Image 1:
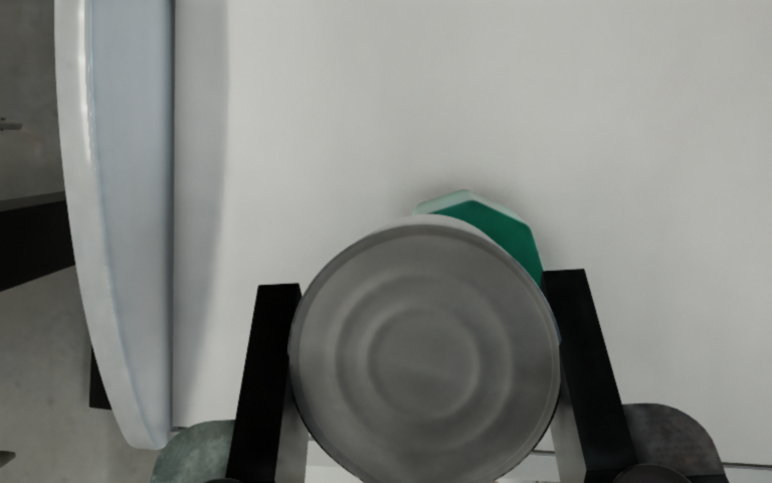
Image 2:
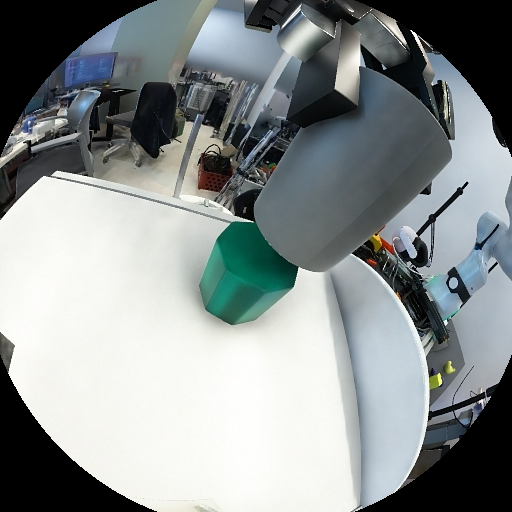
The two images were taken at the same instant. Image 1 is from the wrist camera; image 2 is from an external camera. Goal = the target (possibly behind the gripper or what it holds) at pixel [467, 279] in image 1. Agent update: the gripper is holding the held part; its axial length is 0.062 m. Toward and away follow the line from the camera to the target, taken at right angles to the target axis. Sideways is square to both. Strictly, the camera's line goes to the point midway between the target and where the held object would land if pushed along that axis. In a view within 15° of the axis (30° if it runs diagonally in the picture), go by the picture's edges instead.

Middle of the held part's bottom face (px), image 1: (428, 303)
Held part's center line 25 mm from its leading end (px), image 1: (426, 322)
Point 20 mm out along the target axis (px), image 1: (472, 296)
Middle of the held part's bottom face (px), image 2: (298, 229)
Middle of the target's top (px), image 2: (262, 251)
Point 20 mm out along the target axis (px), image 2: (285, 218)
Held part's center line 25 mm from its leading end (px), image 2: (336, 185)
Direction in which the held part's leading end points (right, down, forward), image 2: [-0.43, 0.54, 0.72]
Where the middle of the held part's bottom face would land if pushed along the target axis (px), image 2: (281, 251)
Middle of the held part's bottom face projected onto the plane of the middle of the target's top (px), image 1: (428, 290)
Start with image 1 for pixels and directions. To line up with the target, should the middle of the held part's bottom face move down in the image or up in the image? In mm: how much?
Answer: Up, 3.0 mm
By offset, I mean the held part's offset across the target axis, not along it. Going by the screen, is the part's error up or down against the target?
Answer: The error is down on the screen.
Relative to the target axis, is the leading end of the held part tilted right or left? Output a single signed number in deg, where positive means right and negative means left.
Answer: 1
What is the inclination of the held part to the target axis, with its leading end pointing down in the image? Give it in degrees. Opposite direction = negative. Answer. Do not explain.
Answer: 4
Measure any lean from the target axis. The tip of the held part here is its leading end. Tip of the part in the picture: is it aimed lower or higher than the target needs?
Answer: lower
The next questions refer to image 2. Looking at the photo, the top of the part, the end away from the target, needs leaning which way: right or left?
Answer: left
